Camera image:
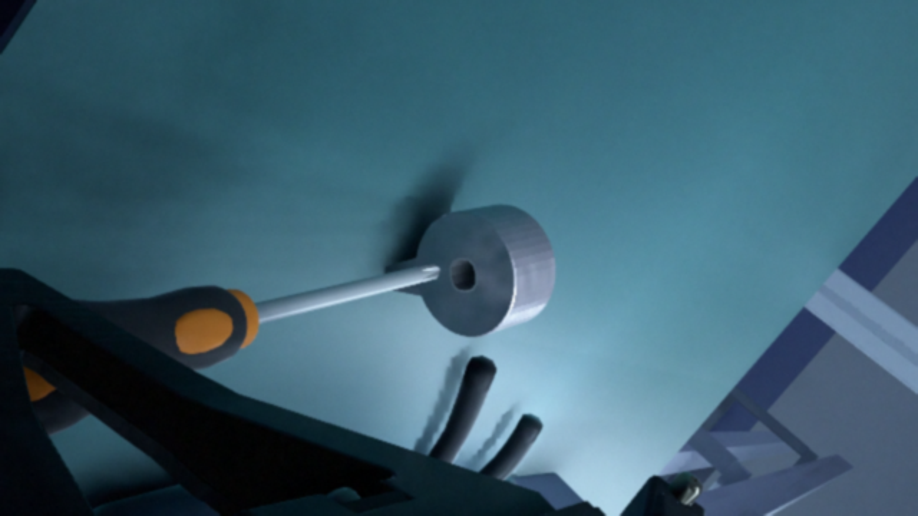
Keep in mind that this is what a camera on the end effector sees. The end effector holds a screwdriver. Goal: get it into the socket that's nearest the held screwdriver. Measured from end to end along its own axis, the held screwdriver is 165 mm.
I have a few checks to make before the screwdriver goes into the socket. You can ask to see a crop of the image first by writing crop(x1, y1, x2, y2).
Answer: crop(360, 210, 510, 360)
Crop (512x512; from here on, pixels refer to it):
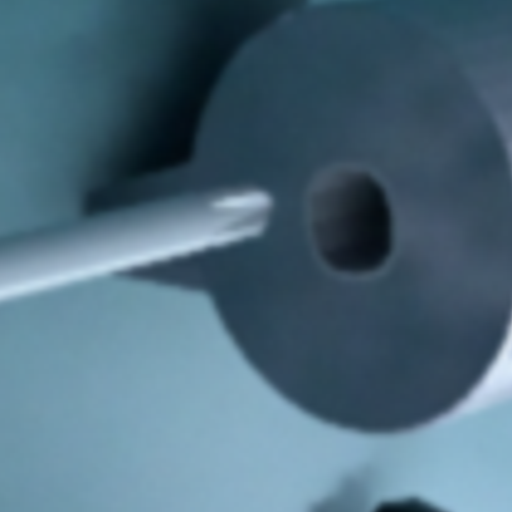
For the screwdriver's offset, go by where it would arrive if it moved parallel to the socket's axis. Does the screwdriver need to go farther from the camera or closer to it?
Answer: Closer to the camera, by 6.3 mm.
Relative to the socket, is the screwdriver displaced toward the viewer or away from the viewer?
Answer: Away from the viewer
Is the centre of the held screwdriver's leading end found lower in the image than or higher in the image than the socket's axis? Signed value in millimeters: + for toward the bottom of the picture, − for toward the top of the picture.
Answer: -2.8
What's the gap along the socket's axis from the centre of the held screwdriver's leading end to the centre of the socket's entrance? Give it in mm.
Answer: 1.9 mm
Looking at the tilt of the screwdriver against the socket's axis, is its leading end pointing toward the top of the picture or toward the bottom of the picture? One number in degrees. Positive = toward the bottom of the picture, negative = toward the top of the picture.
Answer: 0.1
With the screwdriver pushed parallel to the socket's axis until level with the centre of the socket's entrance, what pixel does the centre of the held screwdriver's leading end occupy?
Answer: [281, 200]
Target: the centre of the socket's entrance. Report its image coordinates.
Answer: [350, 221]
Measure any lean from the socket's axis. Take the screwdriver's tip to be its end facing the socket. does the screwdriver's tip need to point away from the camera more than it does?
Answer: no
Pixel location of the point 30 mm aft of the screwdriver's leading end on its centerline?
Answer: [56, 254]
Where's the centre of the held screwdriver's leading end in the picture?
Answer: [265, 204]
